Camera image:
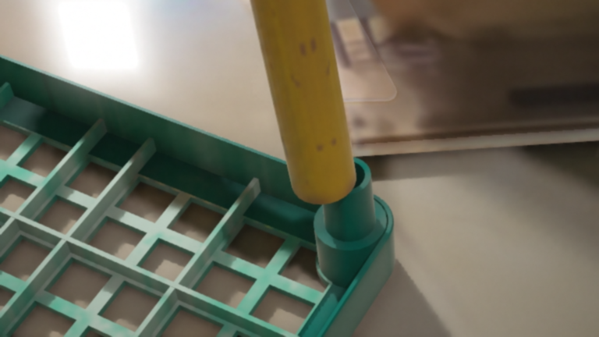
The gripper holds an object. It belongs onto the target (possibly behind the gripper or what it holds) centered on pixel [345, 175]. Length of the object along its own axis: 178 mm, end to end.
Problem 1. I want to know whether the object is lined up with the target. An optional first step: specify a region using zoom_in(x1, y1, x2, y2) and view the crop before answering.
zoom_in(240, 20, 470, 250)
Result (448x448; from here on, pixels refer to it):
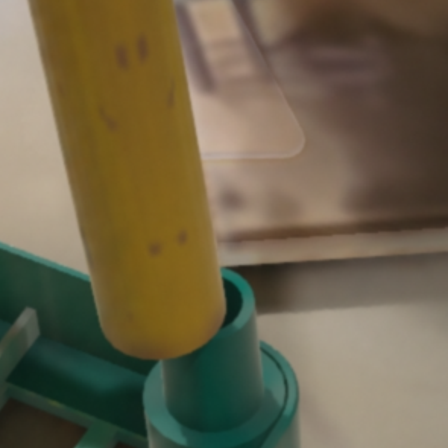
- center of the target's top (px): (204, 303)
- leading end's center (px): (163, 312)
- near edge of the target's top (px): (209, 341)
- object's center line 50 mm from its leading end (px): (113, 67)
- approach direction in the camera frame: [0.09, 0.66, 0.74]
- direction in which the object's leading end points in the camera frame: [0.15, 0.69, 0.71]
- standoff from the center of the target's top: 3.1 mm
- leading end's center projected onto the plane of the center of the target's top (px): (164, 325)
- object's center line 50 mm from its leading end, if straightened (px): (134, 75)

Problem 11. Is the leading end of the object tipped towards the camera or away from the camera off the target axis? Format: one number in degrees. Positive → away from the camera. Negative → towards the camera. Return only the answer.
-3

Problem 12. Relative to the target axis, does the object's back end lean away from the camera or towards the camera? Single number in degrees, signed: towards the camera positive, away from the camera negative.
-3

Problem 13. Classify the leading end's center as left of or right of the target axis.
left

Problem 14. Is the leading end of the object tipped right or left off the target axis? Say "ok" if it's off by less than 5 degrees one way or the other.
ok

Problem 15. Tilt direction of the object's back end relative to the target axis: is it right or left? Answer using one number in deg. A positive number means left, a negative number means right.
3

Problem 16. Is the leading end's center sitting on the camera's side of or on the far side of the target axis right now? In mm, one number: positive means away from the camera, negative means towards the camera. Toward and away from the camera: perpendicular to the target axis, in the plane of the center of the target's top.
-3.7

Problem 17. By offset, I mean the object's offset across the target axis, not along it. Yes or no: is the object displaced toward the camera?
Yes
